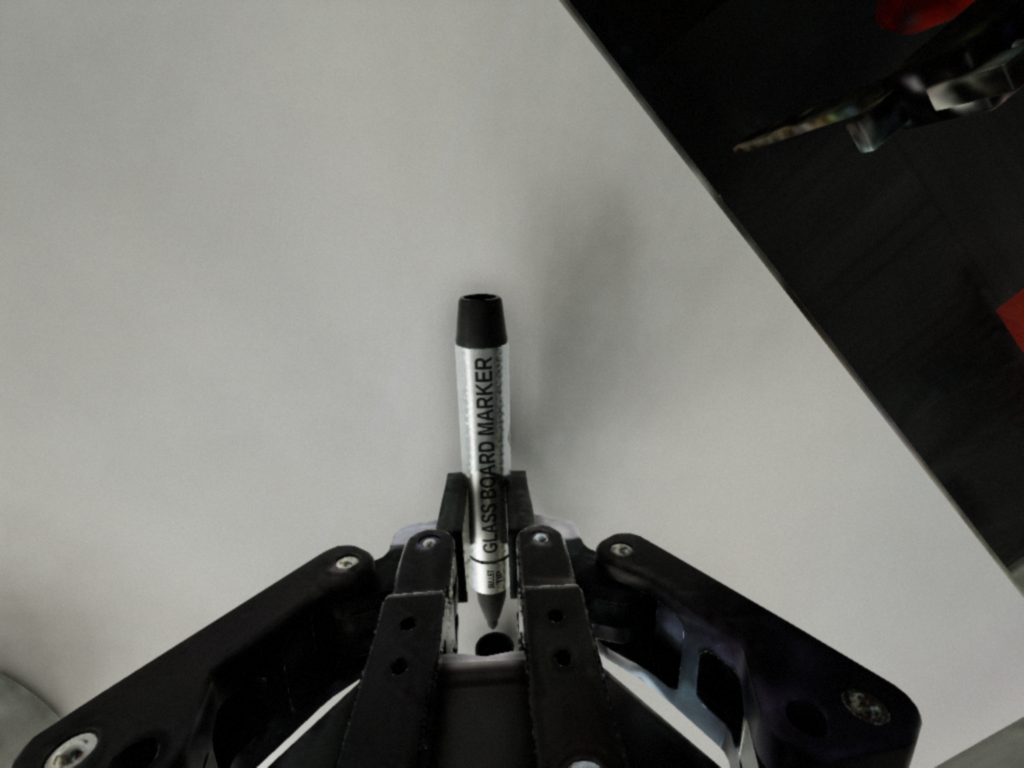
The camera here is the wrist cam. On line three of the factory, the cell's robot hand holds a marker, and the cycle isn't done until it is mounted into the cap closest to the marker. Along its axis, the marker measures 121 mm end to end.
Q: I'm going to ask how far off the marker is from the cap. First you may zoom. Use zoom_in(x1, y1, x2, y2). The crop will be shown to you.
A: zoom_in(390, 530, 590, 730)
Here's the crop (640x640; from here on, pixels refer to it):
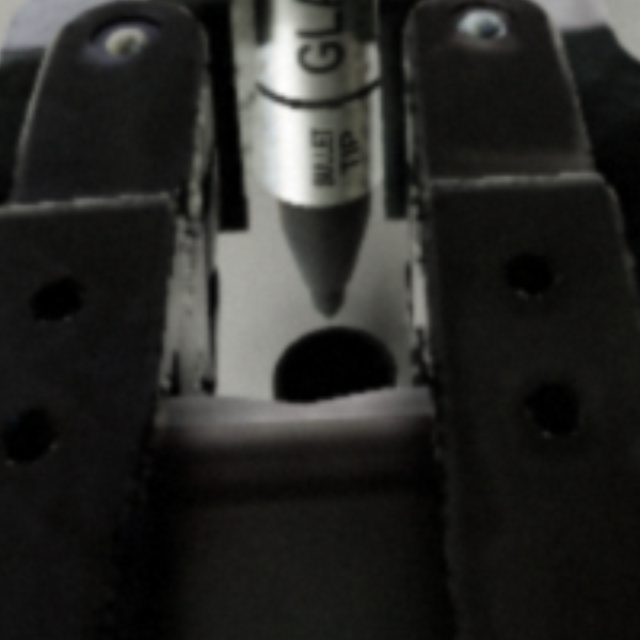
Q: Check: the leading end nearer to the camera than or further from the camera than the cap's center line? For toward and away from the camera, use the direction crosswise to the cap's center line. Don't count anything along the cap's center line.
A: nearer
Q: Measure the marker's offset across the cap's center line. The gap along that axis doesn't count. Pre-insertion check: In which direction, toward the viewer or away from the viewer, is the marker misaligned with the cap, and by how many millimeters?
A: Toward the viewer, 8.2 mm
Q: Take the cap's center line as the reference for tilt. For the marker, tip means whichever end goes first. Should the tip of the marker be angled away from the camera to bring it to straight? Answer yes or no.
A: no
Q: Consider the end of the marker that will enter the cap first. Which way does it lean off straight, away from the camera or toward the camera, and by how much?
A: Away from the camera, 3°
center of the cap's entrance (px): [335, 377]
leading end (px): [328, 316]
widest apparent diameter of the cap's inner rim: 110 px
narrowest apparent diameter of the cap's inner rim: 91 px
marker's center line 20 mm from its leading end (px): [323, 178]
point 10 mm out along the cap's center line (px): [332, 312]
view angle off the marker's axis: 42 deg
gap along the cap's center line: 17.7 mm
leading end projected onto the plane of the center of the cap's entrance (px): [334, 436]
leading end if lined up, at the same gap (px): [329, 261]
